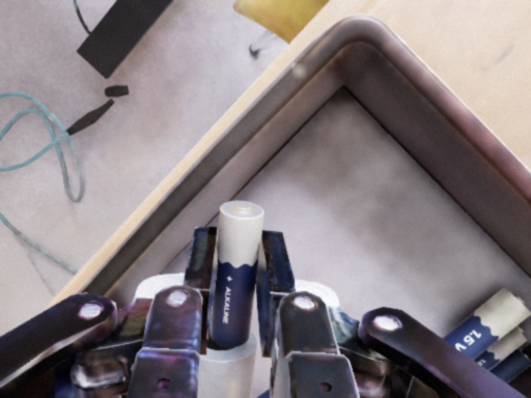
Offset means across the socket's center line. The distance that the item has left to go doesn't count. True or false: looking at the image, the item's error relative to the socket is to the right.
True
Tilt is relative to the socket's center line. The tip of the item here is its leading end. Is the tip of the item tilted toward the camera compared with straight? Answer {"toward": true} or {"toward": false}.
{"toward": false}
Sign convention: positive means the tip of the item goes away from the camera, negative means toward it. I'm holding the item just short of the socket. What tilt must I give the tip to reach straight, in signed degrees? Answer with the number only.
-10
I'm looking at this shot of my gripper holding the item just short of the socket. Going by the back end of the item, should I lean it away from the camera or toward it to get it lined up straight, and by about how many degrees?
Away from the camera, 10°
